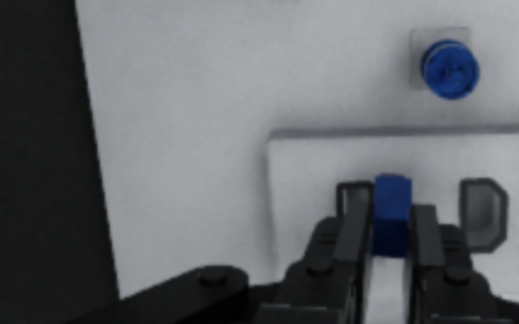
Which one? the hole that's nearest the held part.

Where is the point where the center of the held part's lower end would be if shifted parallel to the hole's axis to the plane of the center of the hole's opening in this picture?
(390,197)

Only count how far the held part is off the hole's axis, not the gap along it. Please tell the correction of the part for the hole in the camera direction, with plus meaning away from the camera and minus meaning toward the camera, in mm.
+7.7 mm

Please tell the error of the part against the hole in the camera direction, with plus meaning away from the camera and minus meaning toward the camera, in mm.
-7.7 mm

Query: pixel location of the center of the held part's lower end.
(390,204)

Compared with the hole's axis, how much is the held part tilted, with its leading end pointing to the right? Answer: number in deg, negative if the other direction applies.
0.4

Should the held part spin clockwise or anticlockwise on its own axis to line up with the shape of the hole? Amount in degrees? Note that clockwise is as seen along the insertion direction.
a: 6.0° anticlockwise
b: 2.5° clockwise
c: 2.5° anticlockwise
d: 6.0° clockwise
a

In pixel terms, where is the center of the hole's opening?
(357,220)

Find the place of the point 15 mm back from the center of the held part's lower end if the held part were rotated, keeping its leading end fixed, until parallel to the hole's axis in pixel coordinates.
(390,224)

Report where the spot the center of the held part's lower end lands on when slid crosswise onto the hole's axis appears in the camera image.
(356,228)

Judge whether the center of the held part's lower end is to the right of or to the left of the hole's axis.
Right

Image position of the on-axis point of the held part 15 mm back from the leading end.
(390,221)

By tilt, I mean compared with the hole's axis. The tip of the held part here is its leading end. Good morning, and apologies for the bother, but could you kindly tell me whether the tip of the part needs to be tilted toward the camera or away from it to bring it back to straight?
Toward

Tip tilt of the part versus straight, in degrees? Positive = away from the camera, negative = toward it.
+2.5°

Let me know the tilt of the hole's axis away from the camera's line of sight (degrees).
21.3

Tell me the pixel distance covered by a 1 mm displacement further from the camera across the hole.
3.2

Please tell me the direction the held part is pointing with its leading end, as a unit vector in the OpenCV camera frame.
[-0.02, -0.20, 0.98]

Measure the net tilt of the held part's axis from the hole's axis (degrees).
2.5
